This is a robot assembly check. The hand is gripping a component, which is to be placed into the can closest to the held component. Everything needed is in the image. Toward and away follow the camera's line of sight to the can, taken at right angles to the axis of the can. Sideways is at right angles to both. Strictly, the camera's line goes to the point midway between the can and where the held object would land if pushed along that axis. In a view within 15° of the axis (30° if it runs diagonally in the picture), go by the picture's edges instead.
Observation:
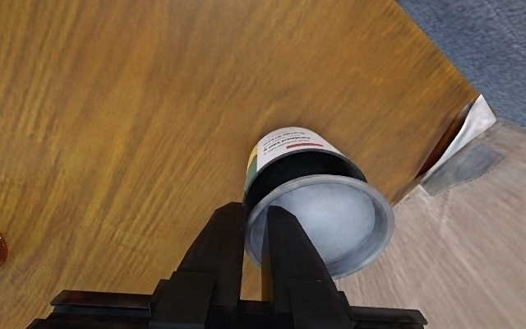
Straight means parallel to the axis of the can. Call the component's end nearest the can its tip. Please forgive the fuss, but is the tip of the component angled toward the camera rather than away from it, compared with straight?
Yes
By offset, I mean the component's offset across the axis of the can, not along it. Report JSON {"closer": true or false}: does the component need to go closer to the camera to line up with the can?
{"closer": true}
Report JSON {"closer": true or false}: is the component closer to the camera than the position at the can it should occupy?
{"closer": false}
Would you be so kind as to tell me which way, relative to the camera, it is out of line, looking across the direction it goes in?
Away from the camera
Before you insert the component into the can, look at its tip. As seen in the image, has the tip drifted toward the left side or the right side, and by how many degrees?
The right side, 3.0 degrees
